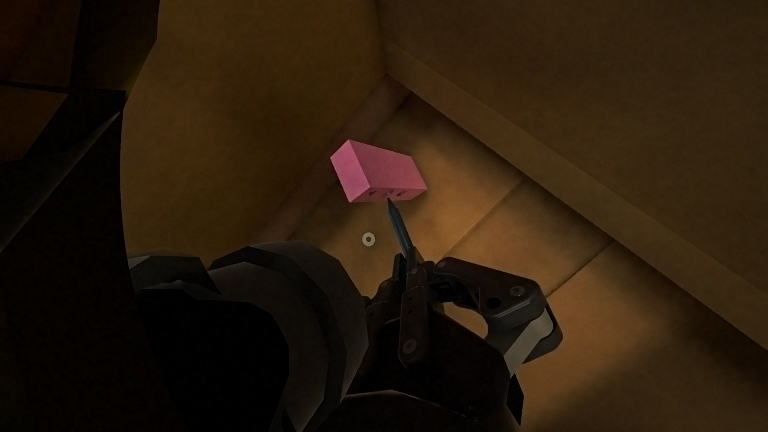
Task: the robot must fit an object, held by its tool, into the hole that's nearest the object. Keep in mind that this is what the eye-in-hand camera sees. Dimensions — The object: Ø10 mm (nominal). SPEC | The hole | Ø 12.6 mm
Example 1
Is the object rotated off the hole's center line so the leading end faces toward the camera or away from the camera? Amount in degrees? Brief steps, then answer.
If it were straight, the object would be seen about 75° from end-on
It's seen about 62° from end-on
Its rear end leans 75 - 62 = 13° toward the camera, so its leading end points away from the camera
Answer: away, 13°

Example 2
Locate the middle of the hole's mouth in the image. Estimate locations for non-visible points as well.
(387,193)

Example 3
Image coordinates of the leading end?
(388,197)

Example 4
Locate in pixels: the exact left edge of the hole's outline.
(382,196)

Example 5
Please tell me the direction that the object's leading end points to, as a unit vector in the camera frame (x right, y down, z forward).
[-0.32, -0.85, 0.41]

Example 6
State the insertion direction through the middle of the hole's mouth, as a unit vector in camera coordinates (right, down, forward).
[-0.41, -0.89, 0.20]

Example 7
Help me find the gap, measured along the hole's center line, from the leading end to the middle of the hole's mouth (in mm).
5.3 mm

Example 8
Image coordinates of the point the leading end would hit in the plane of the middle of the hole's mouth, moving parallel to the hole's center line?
(385,193)
